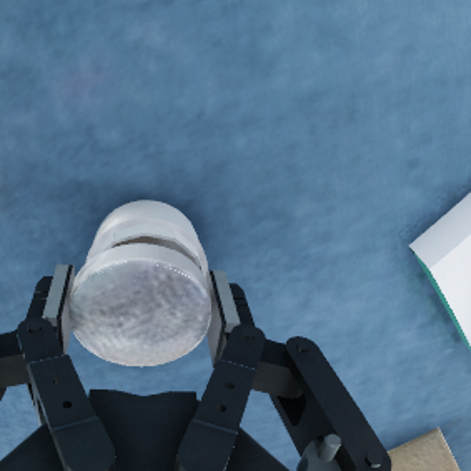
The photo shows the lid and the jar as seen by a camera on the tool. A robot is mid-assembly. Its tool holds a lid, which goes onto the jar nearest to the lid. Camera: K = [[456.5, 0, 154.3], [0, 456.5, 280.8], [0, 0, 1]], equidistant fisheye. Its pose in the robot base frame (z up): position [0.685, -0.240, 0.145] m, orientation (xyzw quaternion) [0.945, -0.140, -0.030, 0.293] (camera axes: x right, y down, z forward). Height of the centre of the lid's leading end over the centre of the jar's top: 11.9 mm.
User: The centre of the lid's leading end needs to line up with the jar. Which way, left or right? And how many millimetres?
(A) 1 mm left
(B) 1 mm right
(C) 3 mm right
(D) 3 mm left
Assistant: C
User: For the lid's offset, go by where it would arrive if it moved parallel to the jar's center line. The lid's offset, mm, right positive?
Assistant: -3 mm
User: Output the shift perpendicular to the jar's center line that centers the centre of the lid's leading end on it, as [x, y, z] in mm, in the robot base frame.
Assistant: [2.5, -1.2, 0.0]
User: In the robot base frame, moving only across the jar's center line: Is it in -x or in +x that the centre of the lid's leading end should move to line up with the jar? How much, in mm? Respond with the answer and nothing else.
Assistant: 2 mm +x
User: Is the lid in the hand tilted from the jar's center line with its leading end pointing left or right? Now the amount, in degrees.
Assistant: 0°
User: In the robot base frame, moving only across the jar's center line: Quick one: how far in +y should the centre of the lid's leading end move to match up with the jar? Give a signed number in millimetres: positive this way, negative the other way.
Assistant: -1
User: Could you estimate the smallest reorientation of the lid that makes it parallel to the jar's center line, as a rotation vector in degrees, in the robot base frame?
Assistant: [-4, 1, 0]
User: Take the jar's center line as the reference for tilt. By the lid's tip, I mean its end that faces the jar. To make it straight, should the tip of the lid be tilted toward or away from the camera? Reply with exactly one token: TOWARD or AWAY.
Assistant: AWAY
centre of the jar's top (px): (146, 284)
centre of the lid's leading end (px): (140, 300)
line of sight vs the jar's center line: 35°
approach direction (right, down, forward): [-0.02, -0.56, 0.83]
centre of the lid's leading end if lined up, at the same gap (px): (146, 301)
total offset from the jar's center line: 3 mm
